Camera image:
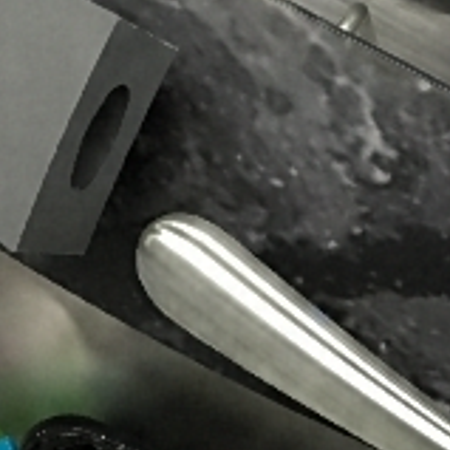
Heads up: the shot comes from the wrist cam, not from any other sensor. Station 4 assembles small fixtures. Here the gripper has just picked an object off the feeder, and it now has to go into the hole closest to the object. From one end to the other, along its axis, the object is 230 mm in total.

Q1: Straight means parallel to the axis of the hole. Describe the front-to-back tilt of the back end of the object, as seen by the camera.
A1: Leaning away from the camera
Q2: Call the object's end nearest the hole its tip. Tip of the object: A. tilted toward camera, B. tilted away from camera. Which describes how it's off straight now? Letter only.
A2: A
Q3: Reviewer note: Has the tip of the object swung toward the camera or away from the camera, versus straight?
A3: The tip has swung 7° toward the camera.
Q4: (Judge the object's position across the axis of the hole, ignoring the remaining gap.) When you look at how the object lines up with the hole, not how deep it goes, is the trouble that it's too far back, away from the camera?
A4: Yes
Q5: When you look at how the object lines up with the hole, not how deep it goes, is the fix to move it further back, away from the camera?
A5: No
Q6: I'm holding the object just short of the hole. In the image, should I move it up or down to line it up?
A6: up
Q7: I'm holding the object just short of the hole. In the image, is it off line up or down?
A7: down
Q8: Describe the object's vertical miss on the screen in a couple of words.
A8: Too far down
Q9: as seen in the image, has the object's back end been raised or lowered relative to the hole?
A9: it's been lowered.
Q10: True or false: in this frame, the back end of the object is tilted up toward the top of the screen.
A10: False
